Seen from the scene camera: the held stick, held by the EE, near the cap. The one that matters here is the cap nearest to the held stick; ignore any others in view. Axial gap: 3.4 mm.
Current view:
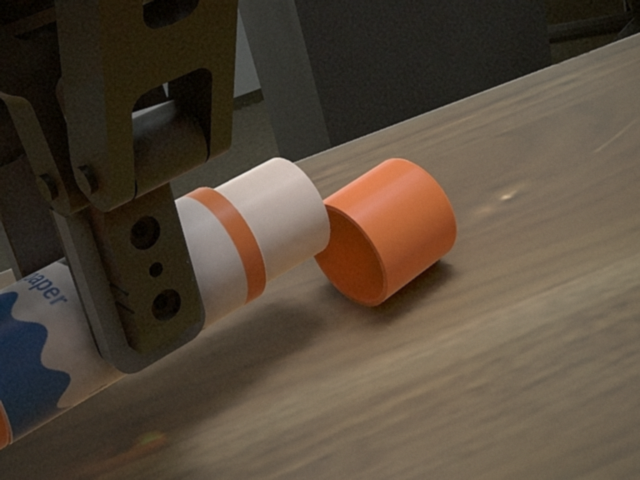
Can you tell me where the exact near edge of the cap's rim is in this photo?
(368, 242)
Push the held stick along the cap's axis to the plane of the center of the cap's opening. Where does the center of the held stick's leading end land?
(306, 198)
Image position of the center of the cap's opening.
(345, 256)
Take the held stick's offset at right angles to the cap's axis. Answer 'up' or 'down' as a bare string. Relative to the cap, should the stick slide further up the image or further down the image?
down
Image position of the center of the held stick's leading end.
(295, 205)
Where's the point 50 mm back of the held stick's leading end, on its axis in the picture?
(116, 304)
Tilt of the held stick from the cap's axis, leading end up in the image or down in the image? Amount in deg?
Down, 3 degrees
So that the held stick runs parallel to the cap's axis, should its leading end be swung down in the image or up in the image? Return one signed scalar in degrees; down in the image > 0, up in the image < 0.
-3
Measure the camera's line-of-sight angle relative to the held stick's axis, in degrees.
61 degrees
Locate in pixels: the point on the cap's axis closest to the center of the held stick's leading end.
(334, 263)
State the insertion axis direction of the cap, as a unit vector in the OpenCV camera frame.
[0.73, -0.49, 0.48]
